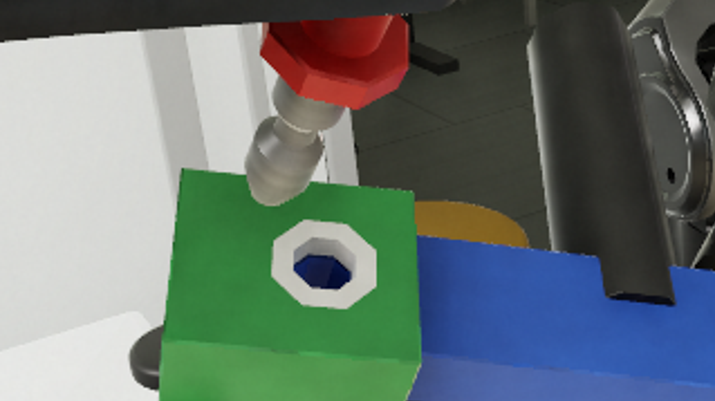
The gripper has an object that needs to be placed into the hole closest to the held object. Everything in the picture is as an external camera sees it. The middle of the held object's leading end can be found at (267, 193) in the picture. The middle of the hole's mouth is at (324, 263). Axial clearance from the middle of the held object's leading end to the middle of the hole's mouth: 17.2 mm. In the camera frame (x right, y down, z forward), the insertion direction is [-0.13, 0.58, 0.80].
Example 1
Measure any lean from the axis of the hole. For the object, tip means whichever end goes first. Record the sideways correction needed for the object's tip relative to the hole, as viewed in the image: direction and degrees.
Right, 9.3°
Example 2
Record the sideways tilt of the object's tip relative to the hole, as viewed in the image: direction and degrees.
Left, 9.3°
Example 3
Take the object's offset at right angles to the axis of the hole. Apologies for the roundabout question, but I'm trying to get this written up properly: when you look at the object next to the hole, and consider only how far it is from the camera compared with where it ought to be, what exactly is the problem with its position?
It's too close to the camera
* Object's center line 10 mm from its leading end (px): (298, 122)
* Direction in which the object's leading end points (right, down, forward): [-0.28, 0.54, 0.79]
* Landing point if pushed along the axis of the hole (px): (249, 299)
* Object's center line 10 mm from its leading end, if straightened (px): (279, 117)
